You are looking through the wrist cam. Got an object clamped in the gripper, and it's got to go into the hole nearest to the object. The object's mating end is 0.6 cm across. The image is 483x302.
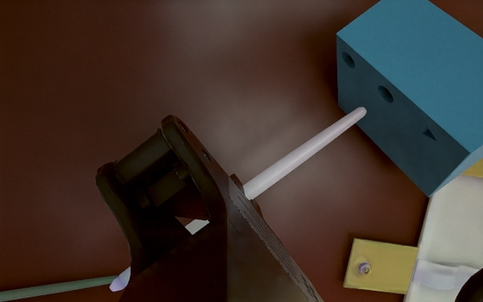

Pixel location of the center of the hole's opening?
[385, 94]

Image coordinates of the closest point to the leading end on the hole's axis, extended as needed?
[370, 105]

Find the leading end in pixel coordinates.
[364, 109]

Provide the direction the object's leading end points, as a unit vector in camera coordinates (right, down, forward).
[0.80, -0.59, -0.11]

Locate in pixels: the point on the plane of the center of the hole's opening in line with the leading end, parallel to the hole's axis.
[379, 98]

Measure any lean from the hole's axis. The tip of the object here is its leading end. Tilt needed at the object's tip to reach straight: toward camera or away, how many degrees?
Away, 6°

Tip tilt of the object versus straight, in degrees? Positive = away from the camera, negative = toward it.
-6°

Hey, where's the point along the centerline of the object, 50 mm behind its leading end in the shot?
[271, 175]

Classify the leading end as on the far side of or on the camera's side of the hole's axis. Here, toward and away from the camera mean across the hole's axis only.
far side

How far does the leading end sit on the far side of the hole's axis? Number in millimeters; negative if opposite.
8.0

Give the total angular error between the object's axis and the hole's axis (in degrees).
6 deg
